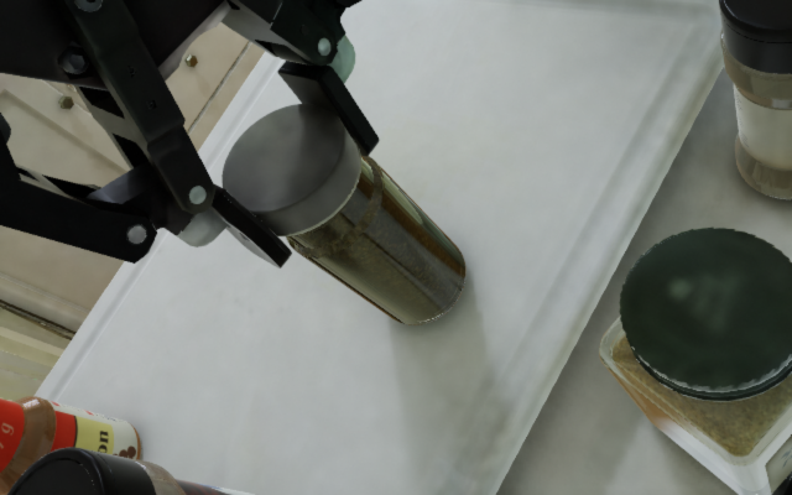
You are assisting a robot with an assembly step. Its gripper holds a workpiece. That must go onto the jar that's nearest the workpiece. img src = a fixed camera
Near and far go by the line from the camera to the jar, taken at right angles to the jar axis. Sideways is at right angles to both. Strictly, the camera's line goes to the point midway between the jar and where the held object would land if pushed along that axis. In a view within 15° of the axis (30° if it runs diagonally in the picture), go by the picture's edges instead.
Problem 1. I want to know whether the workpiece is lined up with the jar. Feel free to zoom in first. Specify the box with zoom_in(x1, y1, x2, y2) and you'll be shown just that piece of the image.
zoom_in(200, 70, 420, 290)
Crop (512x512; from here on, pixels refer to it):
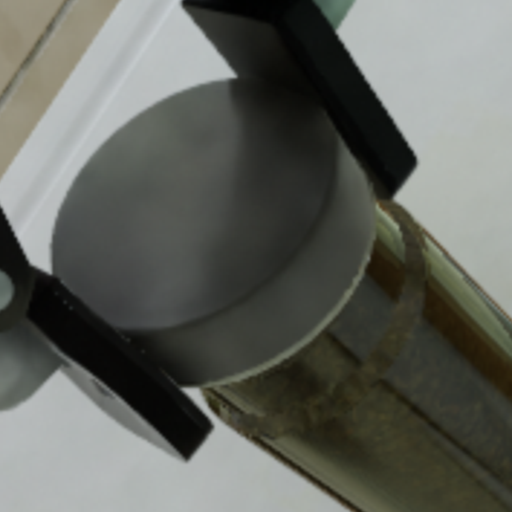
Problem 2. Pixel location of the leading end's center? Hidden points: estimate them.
x=233, y=255
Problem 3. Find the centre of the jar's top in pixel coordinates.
x=259, y=268
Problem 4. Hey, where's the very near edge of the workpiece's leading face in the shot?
x=321, y=333
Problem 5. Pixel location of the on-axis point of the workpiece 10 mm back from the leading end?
x=200, y=214
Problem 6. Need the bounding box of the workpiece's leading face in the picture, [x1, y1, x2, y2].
[95, 133, 378, 390]
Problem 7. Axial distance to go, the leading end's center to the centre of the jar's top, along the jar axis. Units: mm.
6 mm
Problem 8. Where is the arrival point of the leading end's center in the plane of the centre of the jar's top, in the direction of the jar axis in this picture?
x=256, y=274
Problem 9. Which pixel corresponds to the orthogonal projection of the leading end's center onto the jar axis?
x=236, y=249
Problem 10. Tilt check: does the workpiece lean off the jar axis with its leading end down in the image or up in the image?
down
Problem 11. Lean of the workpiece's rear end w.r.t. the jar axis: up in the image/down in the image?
up
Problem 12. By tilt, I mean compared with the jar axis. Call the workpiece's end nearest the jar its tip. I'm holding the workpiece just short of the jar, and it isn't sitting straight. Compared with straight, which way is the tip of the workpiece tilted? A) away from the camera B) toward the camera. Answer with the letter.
A
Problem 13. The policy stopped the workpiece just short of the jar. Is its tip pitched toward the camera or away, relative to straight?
Its tip is pitched away from the camera.
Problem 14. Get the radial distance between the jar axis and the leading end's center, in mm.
1
